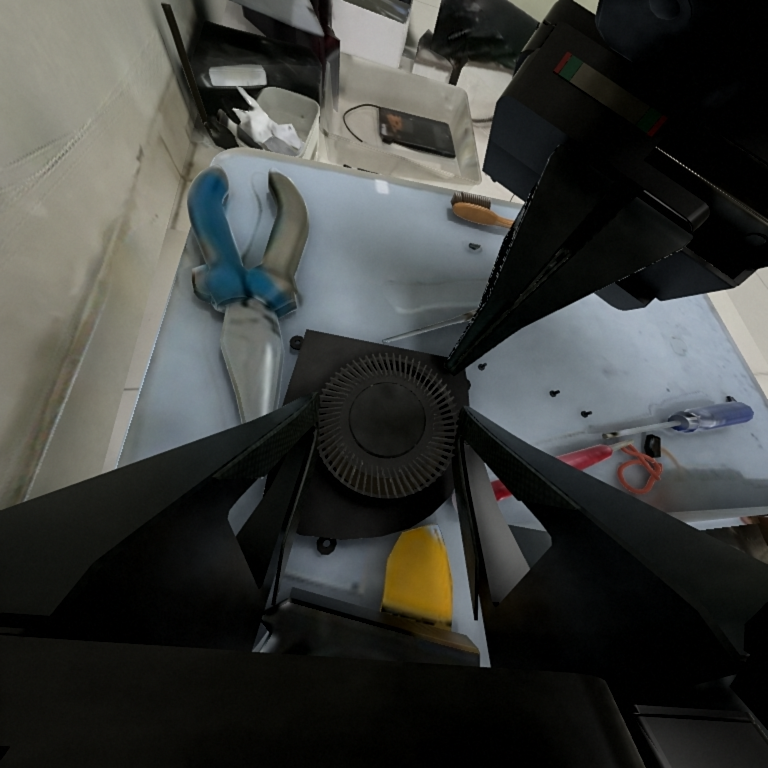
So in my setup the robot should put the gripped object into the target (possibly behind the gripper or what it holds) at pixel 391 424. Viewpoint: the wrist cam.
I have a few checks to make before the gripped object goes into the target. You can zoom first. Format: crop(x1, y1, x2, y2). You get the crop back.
crop(260, 300, 500, 540)
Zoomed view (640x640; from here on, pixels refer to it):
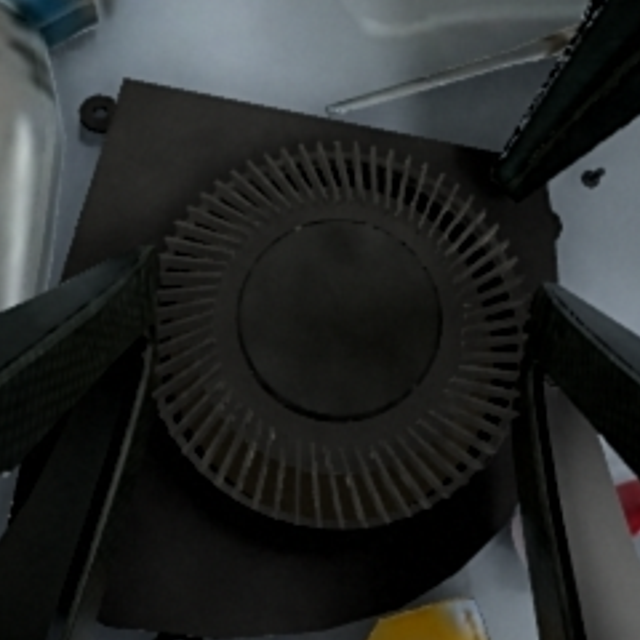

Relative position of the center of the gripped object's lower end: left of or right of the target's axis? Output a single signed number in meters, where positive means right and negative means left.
-0.004

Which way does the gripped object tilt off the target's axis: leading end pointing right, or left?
right

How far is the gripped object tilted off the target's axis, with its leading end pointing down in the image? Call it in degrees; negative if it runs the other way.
+2

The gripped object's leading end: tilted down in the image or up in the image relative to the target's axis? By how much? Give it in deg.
down, 2°
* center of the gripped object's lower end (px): x=338, y=321
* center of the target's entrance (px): x=351, y=332
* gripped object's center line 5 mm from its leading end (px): x=340, y=313
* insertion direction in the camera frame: [-0.21, 0.34, 0.92]
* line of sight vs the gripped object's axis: 15°
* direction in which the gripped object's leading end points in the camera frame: [-0.05, 0.38, 0.92]
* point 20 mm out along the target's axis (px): x=385, y=304
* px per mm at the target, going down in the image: 5.9
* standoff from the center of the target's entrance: 0.008 m
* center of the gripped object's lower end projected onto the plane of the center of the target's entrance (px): x=327, y=331
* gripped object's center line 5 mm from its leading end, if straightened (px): x=345, y=314
